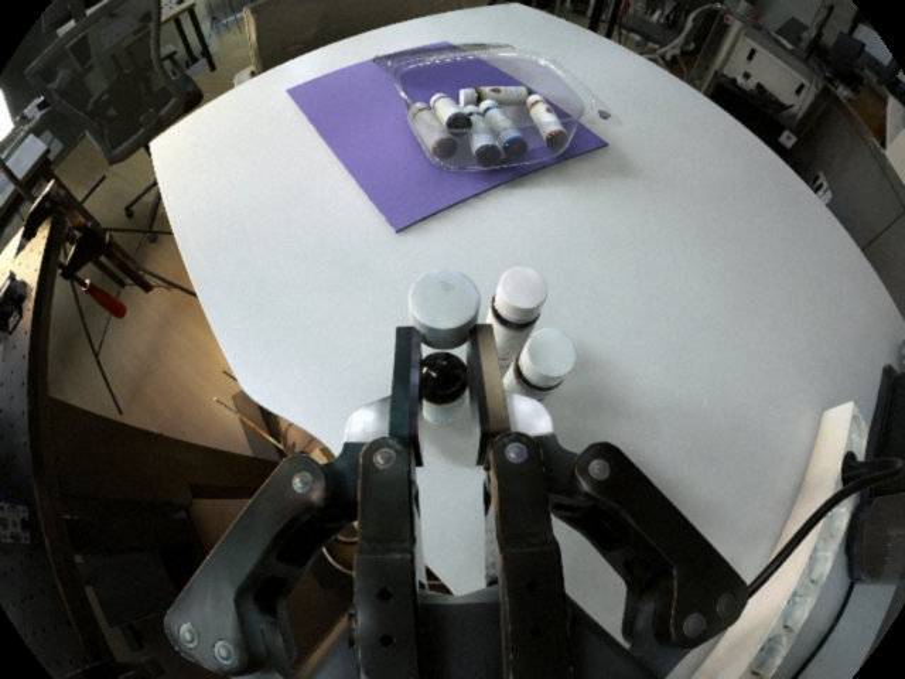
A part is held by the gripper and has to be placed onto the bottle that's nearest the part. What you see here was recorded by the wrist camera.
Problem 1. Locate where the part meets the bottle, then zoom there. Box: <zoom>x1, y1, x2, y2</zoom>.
<zoom>350, 260, 500, 410</zoom>
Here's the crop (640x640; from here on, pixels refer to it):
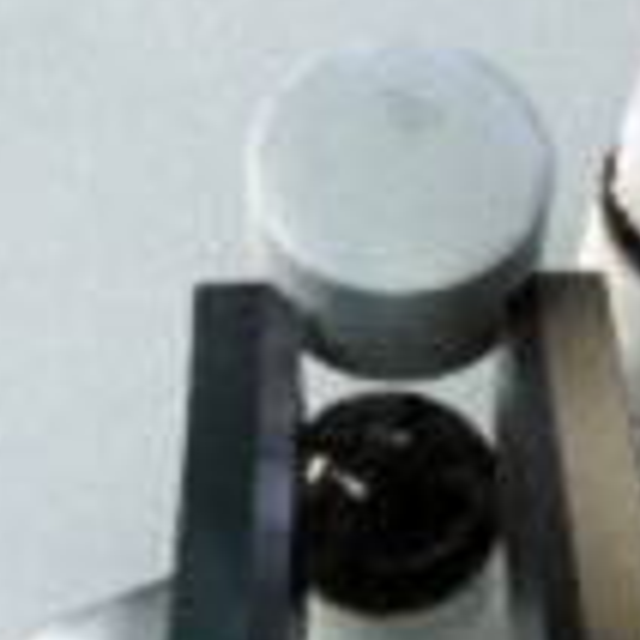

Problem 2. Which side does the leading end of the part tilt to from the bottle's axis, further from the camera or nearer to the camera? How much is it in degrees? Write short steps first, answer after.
Leading end at (397, 254)
10 mm back along its center line: (399, 185)
If it were straight, that would be at (398, 192)
The difference has a component of 7.2 px further from the camera
At about 12.7 px/mm, that's 7.2 / 12.7 = 0.6 mm
Its top leans asin(0.6 / 10) = 3° that way, so its leading end points nearer to the camera
Answer: 3 deg nearer

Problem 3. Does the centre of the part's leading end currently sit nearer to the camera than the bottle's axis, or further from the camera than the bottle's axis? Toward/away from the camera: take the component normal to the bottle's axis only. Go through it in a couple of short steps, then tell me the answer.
Leading end at (397, 254), bottle at (388, 472)
Gap along the axis ≈ 31.5 mm
Pushed straight on, it lands at (395, 400)
Its miss has a component of 71.8 px further from the camera
Scale that way ≈ 10.15 px/mm
Offset = 71.8 / 10.15 = 7.1 mm
Answer: further

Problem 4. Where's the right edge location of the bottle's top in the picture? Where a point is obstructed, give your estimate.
(476, 472)

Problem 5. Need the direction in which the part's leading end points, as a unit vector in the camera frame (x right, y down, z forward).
[-0.03, 0.44, 0.90]

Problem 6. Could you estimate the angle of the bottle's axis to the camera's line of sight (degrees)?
18
